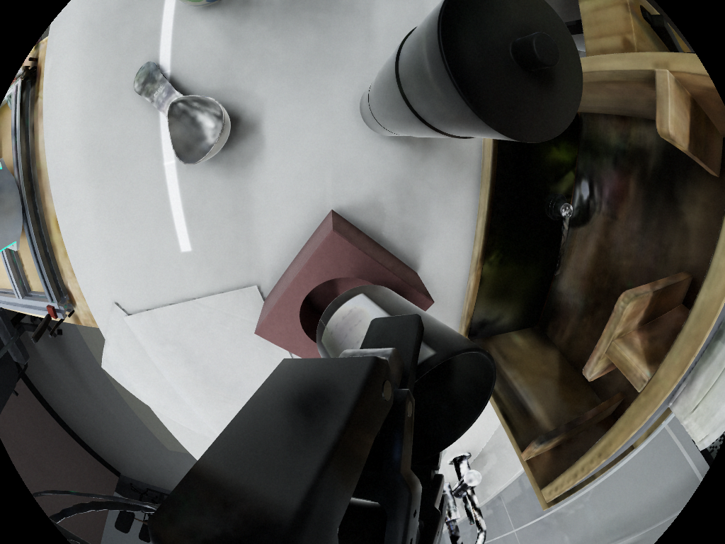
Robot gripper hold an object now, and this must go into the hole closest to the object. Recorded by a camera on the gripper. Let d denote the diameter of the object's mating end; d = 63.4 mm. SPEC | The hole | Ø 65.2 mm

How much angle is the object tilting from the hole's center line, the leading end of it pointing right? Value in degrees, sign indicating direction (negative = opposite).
-17.9
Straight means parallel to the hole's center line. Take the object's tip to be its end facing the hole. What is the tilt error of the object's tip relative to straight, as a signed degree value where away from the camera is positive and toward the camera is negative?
+8.8°
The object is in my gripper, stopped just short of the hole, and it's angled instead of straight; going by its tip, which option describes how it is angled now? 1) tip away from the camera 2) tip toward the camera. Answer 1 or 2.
1
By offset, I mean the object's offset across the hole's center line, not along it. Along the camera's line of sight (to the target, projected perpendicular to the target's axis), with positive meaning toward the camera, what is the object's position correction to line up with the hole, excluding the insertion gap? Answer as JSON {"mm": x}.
{"mm": -4.3}
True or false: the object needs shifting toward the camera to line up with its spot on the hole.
False
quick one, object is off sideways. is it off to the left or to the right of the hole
to the right
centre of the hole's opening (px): [345, 317]
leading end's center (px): [362, 329]
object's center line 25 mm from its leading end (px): [380, 349]
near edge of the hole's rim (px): [339, 277]
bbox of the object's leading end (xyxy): [315, 283, 403, 369]
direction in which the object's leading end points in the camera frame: [-0.40, -0.27, 0.88]
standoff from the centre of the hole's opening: 21.4 mm
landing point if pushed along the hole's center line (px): [359, 310]
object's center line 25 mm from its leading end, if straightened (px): [367, 357]
